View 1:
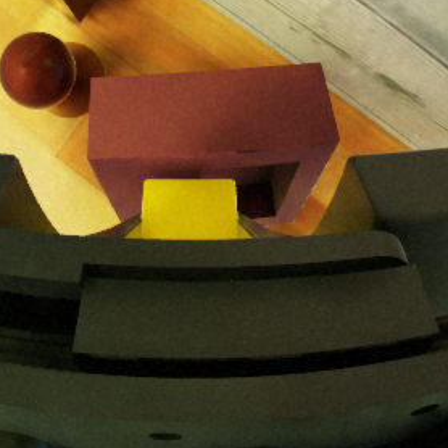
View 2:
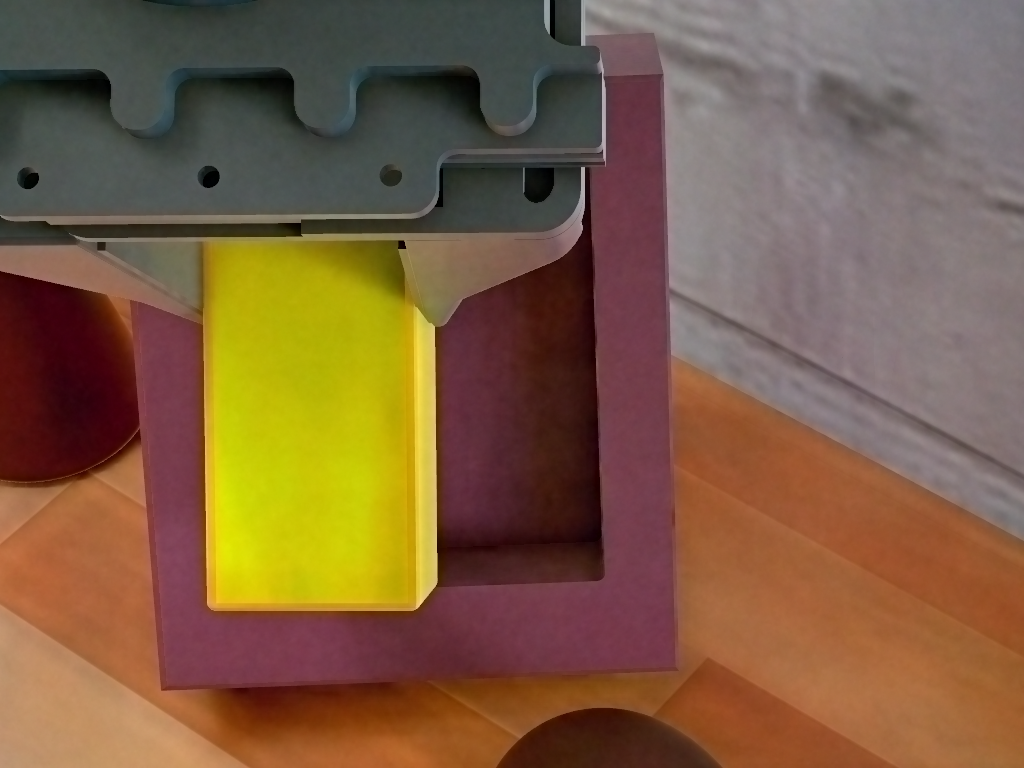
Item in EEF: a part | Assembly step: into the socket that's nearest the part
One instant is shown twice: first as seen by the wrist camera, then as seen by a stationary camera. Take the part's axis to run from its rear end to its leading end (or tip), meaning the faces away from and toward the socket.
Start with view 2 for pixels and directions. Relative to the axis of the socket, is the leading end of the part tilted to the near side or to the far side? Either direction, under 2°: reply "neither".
far side

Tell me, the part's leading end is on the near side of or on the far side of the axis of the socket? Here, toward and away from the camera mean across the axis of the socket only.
near side

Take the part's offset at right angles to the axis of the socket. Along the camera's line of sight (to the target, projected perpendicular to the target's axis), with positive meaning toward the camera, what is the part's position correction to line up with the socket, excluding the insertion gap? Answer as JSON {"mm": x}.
{"mm": -2}

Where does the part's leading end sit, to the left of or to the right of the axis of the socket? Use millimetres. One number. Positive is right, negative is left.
-22

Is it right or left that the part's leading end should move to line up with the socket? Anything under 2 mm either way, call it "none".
right

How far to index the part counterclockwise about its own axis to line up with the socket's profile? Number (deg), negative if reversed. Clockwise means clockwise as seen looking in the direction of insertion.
1

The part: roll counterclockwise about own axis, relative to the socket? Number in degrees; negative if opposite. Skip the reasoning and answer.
-1

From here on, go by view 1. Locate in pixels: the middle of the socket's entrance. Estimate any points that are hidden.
[244, 197]

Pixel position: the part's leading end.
[190, 225]

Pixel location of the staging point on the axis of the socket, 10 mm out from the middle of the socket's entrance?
[247, 222]

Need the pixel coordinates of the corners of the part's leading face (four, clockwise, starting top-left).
[144, 177], [235, 177], [226, 260], [155, 260]

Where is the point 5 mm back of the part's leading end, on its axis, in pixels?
[190, 236]

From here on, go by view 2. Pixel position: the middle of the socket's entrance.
[485, 380]

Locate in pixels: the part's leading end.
[335, 378]

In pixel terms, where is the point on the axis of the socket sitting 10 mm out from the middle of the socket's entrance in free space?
[485, 401]

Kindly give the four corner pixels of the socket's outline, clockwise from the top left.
[360, 171], [591, 161], [605, 580], [383, 589]

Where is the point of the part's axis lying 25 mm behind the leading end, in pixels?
[312, 387]

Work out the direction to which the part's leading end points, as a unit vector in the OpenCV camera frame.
[0.07, -0.05, 1.00]

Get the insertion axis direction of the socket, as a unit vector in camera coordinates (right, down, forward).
[0.00, -0.30, 0.95]

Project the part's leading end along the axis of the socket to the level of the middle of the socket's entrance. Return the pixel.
[339, 356]

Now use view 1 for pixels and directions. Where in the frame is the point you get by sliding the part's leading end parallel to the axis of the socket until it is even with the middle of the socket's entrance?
[188, 198]
